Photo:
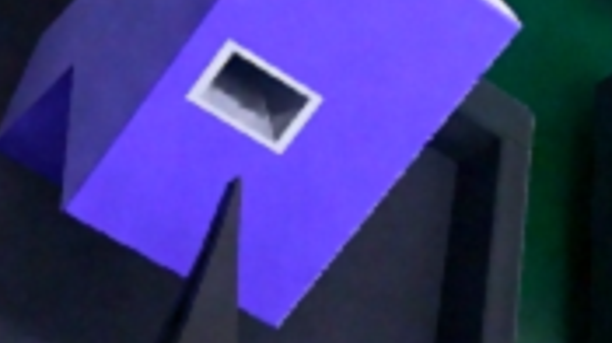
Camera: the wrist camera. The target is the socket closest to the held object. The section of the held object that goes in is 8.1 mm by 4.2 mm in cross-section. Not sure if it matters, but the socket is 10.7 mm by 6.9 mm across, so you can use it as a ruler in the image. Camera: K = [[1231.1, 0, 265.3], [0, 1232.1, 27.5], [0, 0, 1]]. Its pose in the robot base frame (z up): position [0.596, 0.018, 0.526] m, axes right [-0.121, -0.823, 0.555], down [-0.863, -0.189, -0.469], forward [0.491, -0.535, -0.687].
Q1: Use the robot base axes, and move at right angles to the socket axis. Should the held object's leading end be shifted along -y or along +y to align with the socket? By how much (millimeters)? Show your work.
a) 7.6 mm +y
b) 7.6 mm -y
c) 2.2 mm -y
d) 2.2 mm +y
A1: Move right ≈ 4.0 mm, along [0.08, -0.78, 0.62]
Move to the far side ≈ -1.8 mm, along [-0.62, -0.52, -0.59]
y: 4.0 × -0.78 + -1.8 × -0.52 = -2.2 mm
=> c
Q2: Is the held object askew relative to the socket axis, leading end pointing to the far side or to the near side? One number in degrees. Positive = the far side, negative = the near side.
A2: -1
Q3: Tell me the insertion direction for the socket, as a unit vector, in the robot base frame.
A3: [0.78, -0.34, -0.53]
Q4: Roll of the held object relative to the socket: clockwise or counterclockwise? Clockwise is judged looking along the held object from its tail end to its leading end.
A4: Clockwise
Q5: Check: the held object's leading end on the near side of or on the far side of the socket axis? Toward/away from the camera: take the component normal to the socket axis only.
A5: Far side
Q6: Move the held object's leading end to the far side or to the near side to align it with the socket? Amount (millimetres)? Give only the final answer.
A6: 1.8 mm to the near side
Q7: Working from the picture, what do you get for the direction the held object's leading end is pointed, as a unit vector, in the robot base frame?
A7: [0.79, -0.49, -0.36]
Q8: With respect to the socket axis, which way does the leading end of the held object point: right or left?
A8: Right
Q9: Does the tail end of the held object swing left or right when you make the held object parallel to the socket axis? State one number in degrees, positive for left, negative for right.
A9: -13
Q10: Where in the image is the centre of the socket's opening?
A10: [255, 98]
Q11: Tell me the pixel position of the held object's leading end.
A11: [234, 181]
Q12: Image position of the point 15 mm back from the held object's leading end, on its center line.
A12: [214, 268]
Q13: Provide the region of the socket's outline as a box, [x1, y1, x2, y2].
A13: [199, 50, 310, 143]
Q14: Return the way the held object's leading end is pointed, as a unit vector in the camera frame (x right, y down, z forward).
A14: [0.10, -0.42, 0.90]
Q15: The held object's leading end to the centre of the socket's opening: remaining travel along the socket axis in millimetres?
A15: 14.9 mm
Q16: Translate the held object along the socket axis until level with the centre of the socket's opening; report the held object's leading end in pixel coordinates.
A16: [223, 118]
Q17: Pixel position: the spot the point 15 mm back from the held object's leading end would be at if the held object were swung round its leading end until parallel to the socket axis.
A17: [248, 259]
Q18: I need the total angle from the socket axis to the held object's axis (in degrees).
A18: 13
